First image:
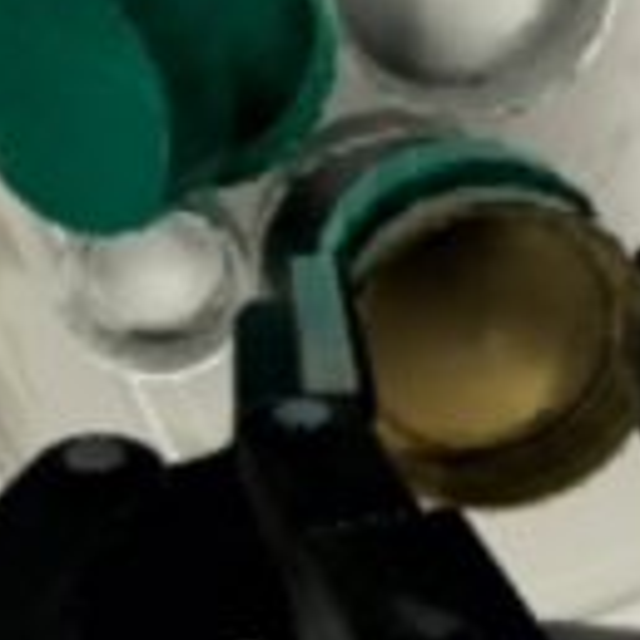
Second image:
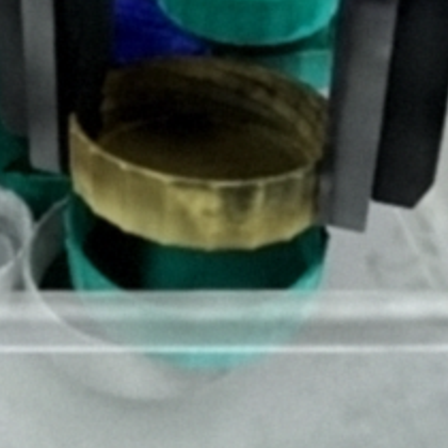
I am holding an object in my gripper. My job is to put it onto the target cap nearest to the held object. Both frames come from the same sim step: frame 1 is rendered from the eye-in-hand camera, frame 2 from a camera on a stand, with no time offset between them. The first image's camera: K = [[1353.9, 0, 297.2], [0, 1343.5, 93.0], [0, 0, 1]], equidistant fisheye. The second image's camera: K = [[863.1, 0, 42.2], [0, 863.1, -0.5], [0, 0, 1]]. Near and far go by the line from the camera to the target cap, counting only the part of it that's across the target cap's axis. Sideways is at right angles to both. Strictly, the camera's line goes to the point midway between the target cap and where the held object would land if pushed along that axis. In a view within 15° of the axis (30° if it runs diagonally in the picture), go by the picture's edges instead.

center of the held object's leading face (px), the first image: (483, 333)
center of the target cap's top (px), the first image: (472, 304)
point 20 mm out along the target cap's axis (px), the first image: (500, 376)
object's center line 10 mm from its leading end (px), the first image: (497, 361)
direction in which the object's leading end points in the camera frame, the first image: [-0.04, -0.17, 0.99]
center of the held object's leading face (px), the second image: (197, 174)
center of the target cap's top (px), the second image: (195, 215)
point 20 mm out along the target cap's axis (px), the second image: (200, 111)
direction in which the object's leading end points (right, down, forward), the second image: [0.01, 0.94, 0.35]
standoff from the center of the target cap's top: 0.83 cm
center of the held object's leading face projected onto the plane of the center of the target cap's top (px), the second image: (195, 216)
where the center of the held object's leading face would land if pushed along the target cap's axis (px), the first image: (472, 305)

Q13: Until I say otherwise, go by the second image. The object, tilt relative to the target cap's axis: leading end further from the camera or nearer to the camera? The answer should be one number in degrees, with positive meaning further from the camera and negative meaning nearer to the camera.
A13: -7

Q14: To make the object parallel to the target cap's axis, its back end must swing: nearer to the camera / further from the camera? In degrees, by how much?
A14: nearer, 7°

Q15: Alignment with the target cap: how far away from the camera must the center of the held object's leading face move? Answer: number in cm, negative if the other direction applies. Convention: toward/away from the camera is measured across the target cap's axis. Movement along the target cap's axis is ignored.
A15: 0.01

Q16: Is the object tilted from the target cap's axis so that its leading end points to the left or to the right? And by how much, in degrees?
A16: left, 1°

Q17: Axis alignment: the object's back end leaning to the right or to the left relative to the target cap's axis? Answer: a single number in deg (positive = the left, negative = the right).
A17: -1
